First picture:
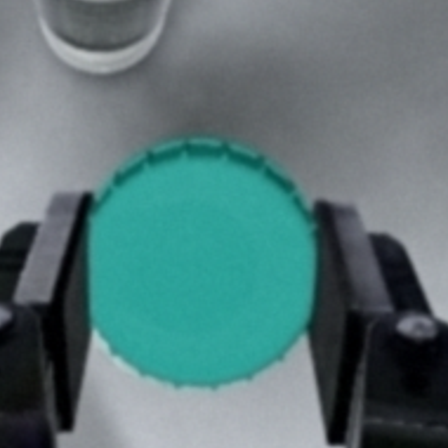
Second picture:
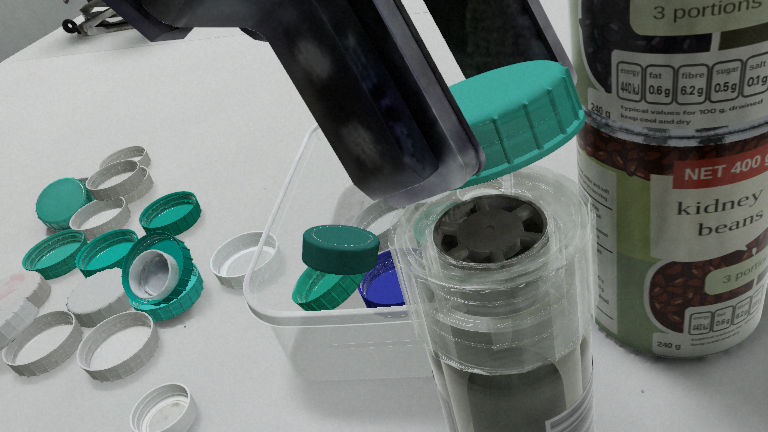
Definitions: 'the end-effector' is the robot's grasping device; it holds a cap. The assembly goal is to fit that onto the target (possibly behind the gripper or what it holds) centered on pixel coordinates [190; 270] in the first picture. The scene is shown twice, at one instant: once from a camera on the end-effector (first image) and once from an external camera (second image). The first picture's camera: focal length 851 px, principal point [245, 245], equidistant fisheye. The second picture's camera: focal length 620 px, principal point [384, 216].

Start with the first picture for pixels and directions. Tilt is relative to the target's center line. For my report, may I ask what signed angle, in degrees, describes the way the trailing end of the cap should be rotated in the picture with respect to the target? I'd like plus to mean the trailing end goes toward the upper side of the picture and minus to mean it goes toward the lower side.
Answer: +16°

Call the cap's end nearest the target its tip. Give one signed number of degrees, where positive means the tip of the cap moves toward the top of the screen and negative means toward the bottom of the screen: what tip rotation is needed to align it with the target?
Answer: -16

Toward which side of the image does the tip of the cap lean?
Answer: Right

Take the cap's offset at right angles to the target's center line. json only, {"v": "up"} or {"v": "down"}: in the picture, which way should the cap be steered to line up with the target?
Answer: {"v": "down"}

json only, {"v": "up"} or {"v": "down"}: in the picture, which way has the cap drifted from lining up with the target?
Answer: {"v": "up"}
